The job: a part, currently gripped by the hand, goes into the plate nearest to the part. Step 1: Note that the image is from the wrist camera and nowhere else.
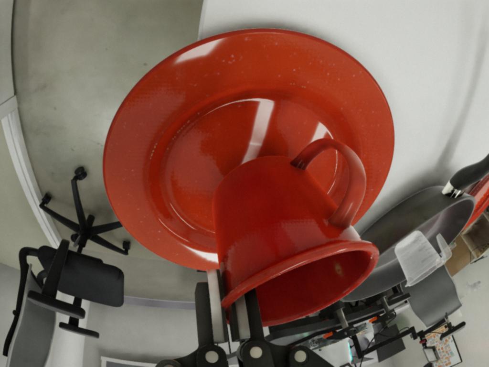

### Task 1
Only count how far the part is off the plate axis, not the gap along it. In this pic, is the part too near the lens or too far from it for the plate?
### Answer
Too near
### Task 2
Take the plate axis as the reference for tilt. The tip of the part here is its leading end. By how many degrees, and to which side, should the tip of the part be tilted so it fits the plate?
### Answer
5° to the right
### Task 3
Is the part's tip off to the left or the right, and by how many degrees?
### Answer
The left, 5°
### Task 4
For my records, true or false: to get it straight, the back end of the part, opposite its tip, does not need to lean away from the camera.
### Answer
False
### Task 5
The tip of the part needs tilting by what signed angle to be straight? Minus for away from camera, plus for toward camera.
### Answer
+2°
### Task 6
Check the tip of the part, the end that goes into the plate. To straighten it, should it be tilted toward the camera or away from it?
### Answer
Toward the camera
